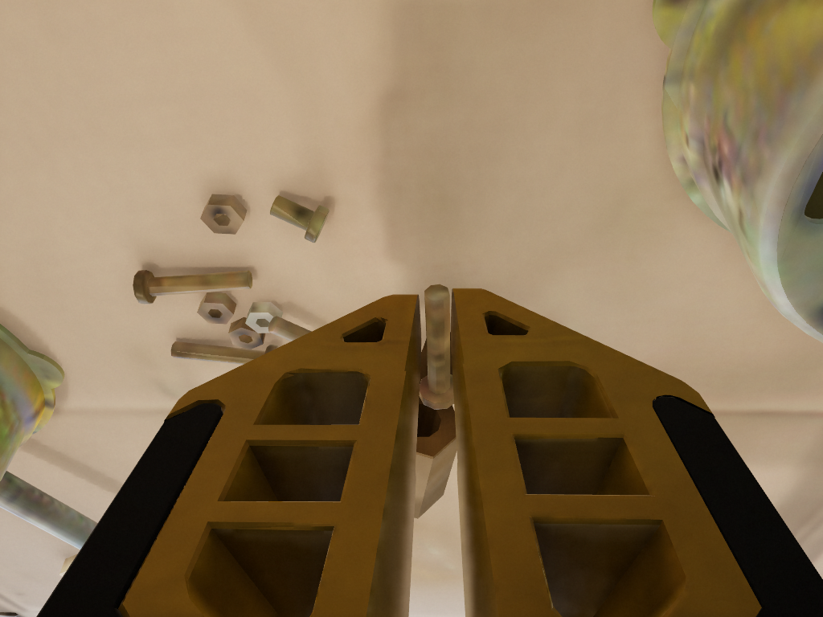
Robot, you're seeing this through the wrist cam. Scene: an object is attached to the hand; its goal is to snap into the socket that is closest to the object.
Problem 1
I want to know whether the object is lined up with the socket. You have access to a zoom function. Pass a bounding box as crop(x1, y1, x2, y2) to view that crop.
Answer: crop(280, 200, 640, 560)
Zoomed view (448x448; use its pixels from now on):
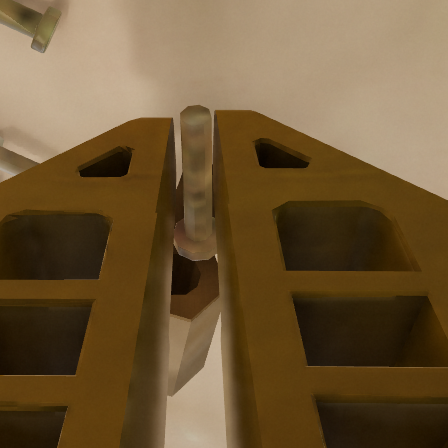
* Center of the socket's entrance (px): (176, 274)
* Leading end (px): (198, 242)
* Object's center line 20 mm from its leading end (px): (196, 134)
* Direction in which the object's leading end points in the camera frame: [0.04, 0.74, 0.67]
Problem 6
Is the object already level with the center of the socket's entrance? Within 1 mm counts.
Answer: No
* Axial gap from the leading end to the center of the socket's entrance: 17 mm
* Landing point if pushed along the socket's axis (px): (184, 305)
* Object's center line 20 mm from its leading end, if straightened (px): (220, 147)
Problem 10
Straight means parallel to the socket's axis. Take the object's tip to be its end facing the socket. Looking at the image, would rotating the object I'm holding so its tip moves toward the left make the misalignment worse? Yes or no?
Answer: No
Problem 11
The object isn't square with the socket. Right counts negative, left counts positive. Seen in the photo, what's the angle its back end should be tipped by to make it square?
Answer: -8.9°
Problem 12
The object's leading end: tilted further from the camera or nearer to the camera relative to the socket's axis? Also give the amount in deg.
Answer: Nearer, 4.6°
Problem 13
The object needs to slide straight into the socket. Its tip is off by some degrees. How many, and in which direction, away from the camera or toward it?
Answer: 4.6 degrees, toward the camera.
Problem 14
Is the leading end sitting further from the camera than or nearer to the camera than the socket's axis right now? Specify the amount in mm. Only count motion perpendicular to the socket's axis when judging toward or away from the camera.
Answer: Nearer, 5 mm
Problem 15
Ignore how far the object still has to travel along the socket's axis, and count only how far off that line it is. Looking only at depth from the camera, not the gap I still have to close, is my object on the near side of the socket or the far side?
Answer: It's on the near side.
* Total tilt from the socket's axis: 10.0°
